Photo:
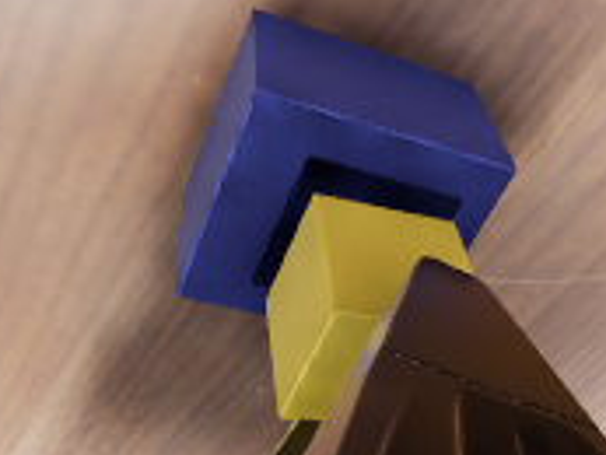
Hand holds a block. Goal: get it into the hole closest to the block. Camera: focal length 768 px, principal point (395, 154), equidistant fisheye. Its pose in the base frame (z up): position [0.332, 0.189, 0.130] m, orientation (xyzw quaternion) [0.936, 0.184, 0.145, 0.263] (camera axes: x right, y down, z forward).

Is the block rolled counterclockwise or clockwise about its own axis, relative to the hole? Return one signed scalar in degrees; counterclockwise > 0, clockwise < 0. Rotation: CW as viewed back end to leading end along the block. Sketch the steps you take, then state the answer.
Across its leading end, its midline runs from (287, 249) to (424, 273)
Matched to the hole, that would run from (288, 246) to (423, 275)
So it's rolled about 2° counterclockwise
Answer: +2
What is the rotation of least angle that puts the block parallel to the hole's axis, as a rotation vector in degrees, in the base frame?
[-3, -2, 0]
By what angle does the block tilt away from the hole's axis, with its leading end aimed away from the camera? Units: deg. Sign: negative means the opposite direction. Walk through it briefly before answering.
If it were straight, the block would be seen about 42° from end-on
It's seen about 46° from end-on
Its back end leans 46 - 42 = 4° away from the camera, so its leading end points toward the camera
Answer: -4
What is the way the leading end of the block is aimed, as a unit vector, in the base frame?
[-0.04, 0.05, -1.00]
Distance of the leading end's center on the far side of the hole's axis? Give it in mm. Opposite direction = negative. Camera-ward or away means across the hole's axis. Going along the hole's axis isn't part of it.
+0.1
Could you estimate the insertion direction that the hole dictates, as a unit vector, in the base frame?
[0.00, 0.00, -1.00]
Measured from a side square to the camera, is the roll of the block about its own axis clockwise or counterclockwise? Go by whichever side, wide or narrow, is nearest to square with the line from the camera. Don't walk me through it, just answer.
clockwise
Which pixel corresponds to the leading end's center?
(358, 261)
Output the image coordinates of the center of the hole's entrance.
(355, 243)
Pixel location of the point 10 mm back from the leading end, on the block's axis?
(368, 306)
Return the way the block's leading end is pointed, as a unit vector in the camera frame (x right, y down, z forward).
[-0.19, -0.59, 0.78]
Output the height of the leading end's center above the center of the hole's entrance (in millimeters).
4.7 mm
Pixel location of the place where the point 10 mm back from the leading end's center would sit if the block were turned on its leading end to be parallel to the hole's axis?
(367, 304)
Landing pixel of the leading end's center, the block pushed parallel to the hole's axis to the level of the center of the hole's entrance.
(354, 243)
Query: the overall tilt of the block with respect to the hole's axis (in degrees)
4 degrees
